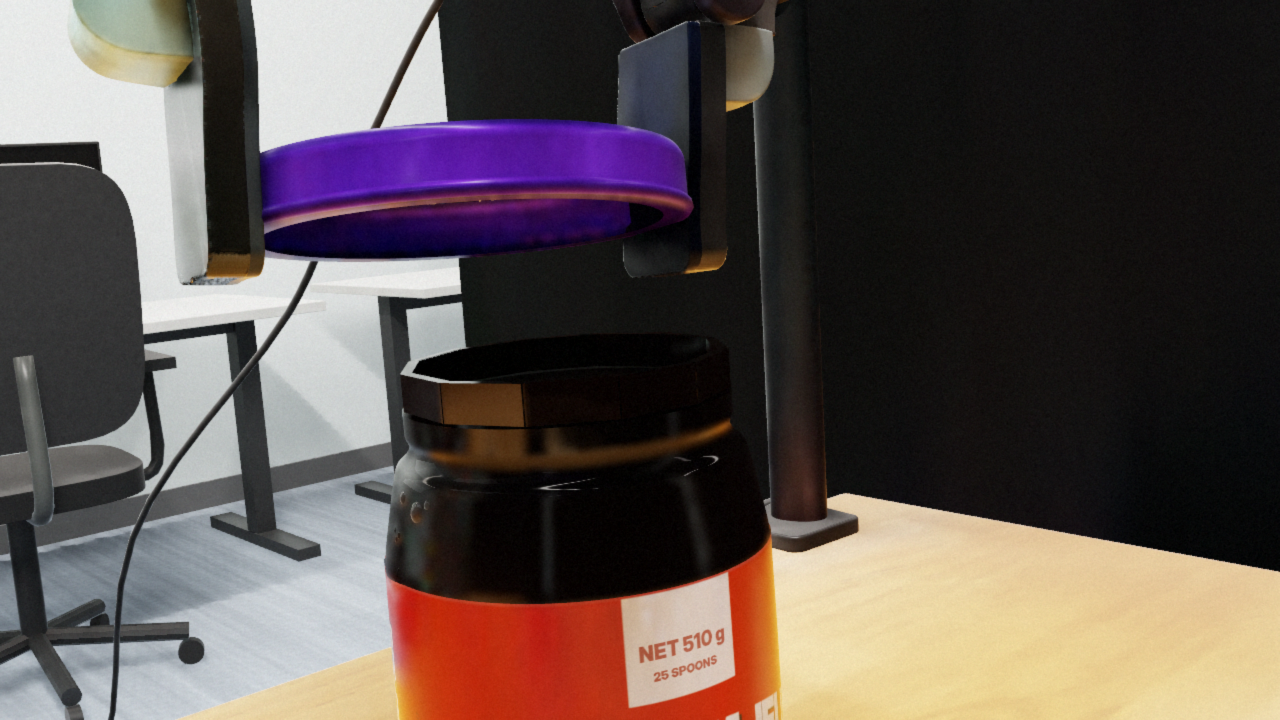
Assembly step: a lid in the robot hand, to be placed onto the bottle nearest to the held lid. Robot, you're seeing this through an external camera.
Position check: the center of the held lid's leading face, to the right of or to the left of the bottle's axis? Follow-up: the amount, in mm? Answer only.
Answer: 14.6 mm left
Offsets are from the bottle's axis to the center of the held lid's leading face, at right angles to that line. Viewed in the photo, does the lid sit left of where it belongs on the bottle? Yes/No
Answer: Yes
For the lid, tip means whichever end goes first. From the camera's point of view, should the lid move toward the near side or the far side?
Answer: Toward the far side.
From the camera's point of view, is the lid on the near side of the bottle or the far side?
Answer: The near side.
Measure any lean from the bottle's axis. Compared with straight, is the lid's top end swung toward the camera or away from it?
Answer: The top end is swung away from the camera.
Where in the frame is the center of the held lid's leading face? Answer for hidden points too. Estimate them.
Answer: (464, 232)
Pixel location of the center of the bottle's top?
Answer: (564, 354)
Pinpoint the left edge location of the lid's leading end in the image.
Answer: (228, 250)
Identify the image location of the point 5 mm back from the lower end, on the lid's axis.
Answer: (461, 198)
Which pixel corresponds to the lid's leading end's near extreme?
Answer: (449, 196)
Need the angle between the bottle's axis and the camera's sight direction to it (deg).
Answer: 82
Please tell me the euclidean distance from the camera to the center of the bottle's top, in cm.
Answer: 23.0 cm
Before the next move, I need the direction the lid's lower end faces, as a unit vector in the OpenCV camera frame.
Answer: [0.09, 1.00, -0.02]
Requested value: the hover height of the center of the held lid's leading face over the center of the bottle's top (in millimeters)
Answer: 24.8
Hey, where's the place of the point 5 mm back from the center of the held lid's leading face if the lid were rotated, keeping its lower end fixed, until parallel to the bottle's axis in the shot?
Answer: (461, 197)
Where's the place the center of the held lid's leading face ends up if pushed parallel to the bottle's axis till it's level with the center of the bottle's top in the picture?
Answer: (478, 401)
